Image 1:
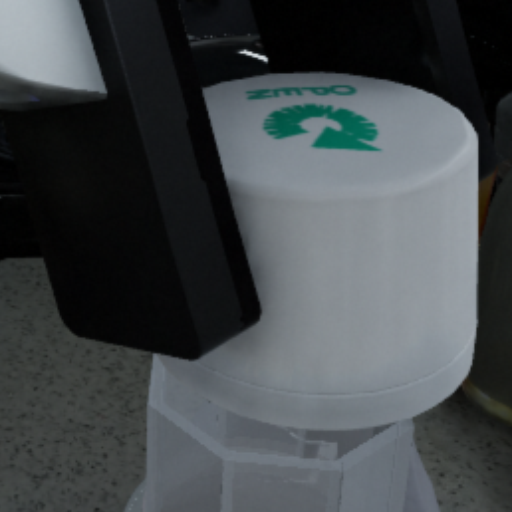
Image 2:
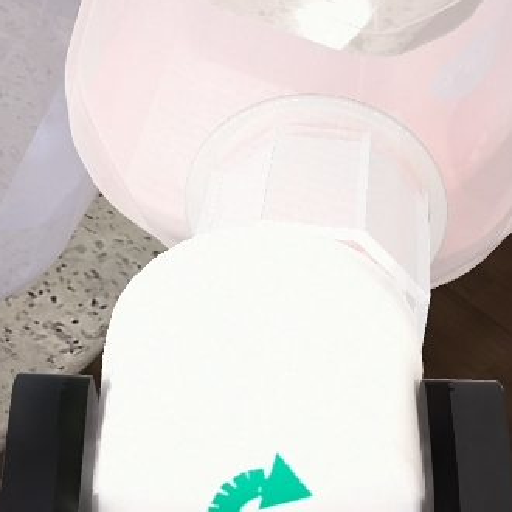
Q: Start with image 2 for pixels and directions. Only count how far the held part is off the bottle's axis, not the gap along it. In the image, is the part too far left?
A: Yes
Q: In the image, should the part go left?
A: No
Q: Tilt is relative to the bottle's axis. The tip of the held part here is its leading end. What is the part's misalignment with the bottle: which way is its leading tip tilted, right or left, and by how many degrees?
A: Left, 6 degrees
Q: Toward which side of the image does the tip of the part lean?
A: Left
